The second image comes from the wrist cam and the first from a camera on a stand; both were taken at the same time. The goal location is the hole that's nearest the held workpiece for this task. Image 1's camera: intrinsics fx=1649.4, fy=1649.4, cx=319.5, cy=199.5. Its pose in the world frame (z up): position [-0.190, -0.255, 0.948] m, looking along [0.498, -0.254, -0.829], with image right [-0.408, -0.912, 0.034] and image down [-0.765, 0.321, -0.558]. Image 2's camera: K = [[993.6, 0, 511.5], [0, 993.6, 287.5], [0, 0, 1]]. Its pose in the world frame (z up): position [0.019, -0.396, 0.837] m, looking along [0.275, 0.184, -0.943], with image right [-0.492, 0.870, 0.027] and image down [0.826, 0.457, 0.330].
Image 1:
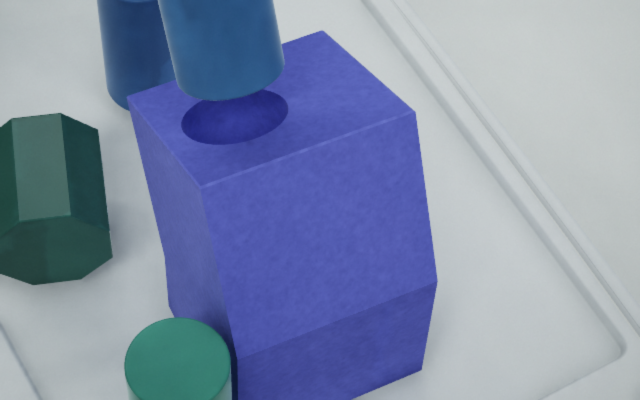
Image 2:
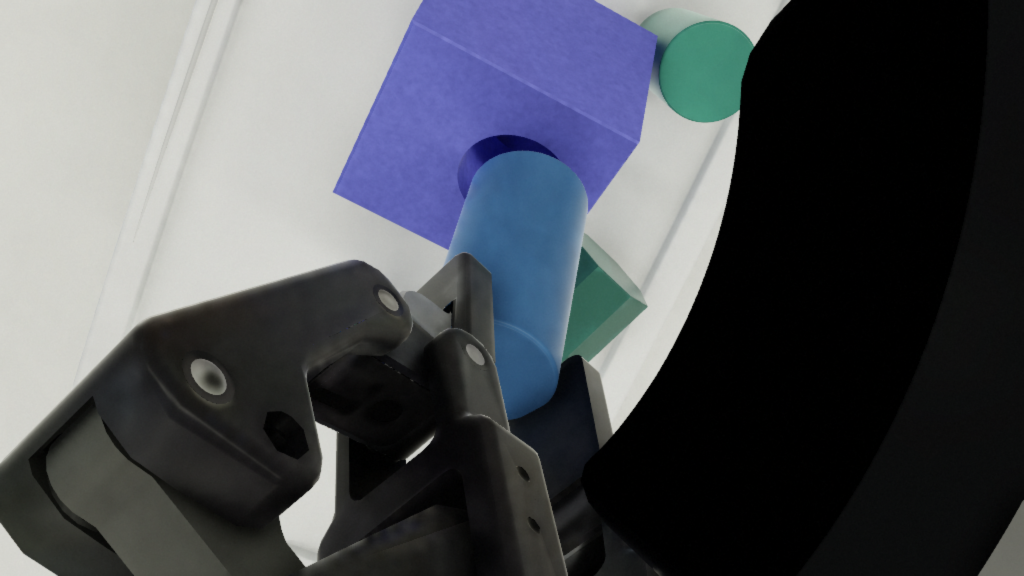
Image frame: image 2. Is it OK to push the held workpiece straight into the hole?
No. Move the held workpiece 5.1 mm to the left and 12.0 mm further from the camera. Then push it straight in.
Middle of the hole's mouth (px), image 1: (234, 116)
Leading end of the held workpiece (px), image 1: (231, 72)
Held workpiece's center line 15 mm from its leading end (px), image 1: (220, 23)
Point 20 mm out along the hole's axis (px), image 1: (222, 53)
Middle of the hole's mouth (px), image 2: (512, 183)
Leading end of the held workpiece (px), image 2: (528, 199)
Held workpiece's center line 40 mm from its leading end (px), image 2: (501, 307)
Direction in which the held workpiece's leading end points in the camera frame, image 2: [0.16, -0.65, 0.74]
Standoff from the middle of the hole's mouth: 20.4 mm
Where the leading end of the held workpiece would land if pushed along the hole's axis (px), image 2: (542, 154)
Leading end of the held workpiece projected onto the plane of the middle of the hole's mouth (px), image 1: (243, 137)
